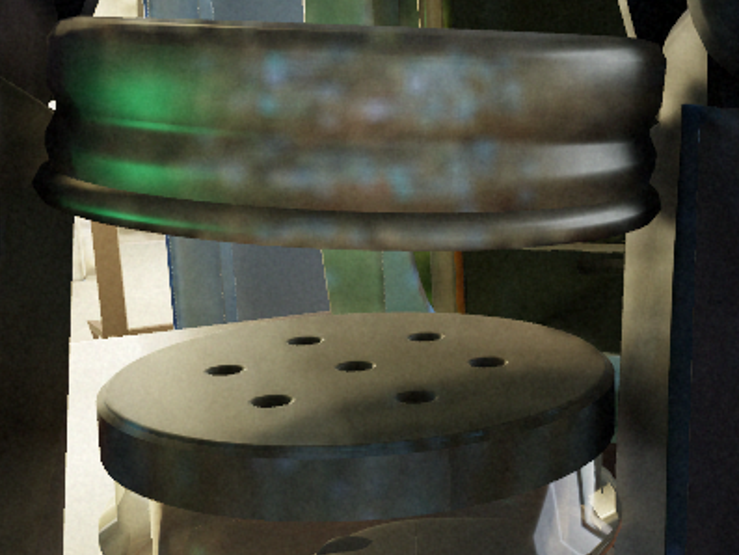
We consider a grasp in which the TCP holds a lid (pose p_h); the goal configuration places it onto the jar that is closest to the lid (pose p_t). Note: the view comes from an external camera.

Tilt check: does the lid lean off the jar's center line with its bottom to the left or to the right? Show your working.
Bottom at (349, 194)
10 mm back along its center line: (351, 57)
If it were straight, that would be at (340, 57)
The difference has a component of 11.3 px to the right
At about 13.75 px/mm, that's 11.3 / 13.75 = 0.8 mm
Its top leans asin(0.8 / 10) = 5° that way, so its bottom points to the left
So: left
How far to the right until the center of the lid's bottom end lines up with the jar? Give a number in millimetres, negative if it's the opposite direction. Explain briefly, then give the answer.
Bottom at (349, 194), jar at (357, 363)
Gap along the axis ≈ 14.2 mm
Pushed straight on, it lands at (361, 378)
Its miss has a component of 3.0 px to the right
Scale that way ≈ 12.75 px/mm
Offset = 3.0 / 12.75 = 0.2 mm
So: -0.2
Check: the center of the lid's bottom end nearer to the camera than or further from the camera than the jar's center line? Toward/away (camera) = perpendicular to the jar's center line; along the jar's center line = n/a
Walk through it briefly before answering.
Bottom at (349, 194), jar at (357, 363)
Gap along the axis ≈ 14.2 mm
Pushed straight on, it lands at (361, 378)
Its miss has a component of 14.7 px nearer to the camera
Scale that way ≈ 3.15 px/mm
Offset = 14.7 / 3.15 = 4.7 mm
So: nearer
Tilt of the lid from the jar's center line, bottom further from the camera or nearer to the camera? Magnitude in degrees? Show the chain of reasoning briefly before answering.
If it were straight, the lid would be seen about 84° from end-on
It's seen about 82° from end-on
Its top leans 84 - 82 = 2° nearer to the camera, so its bottom points further from the camera
So: 2° further
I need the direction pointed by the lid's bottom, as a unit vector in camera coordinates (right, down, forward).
[-0.04, 0.97, 0.22]
